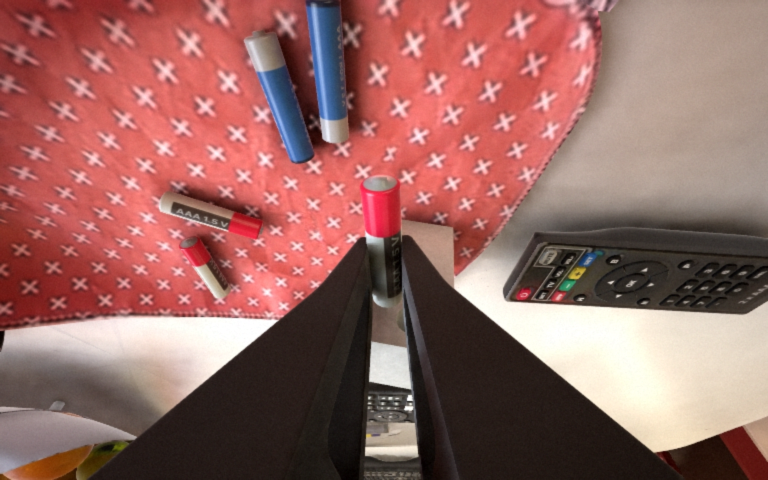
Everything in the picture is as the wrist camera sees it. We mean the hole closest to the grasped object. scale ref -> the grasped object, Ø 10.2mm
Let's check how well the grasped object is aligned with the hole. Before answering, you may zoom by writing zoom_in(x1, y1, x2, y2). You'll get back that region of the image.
zoom_in(280, 190, 450, 360)
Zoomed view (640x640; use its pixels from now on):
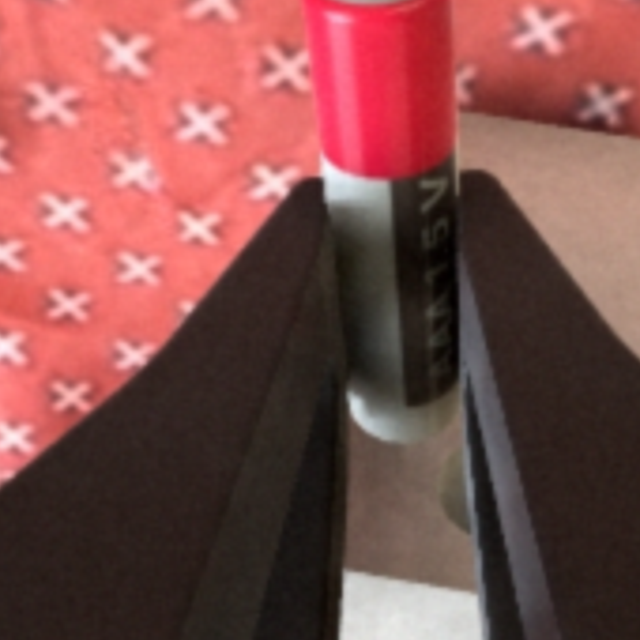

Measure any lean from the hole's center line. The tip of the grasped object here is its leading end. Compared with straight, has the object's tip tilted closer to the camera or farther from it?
Closer to the camera.

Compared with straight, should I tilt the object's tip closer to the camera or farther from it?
Farther from the camera.

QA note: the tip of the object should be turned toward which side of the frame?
Left

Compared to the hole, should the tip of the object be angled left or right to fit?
Left.
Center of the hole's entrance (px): (494, 489)
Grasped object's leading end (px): (406, 401)
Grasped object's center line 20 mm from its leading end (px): (395, 234)
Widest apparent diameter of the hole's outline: 117 px
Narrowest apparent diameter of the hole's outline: 99 px
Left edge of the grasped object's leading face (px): (351, 394)
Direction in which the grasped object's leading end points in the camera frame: [0.05, 0.78, 0.63]
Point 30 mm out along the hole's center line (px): (547, 285)
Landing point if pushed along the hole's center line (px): (396, 474)
